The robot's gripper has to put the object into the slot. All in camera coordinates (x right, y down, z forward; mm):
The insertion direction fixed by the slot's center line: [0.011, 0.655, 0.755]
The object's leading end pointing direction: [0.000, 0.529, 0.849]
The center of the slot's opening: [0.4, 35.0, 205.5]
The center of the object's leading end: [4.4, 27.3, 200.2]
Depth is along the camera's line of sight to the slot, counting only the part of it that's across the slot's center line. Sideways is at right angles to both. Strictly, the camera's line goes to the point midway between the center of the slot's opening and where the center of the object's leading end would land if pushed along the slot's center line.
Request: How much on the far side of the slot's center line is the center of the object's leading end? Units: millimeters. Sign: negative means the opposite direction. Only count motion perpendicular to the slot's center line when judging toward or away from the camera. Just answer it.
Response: 2

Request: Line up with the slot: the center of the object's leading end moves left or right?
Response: left

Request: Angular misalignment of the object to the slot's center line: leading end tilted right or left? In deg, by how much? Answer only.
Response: 1° left

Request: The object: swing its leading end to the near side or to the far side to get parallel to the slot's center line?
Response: near side
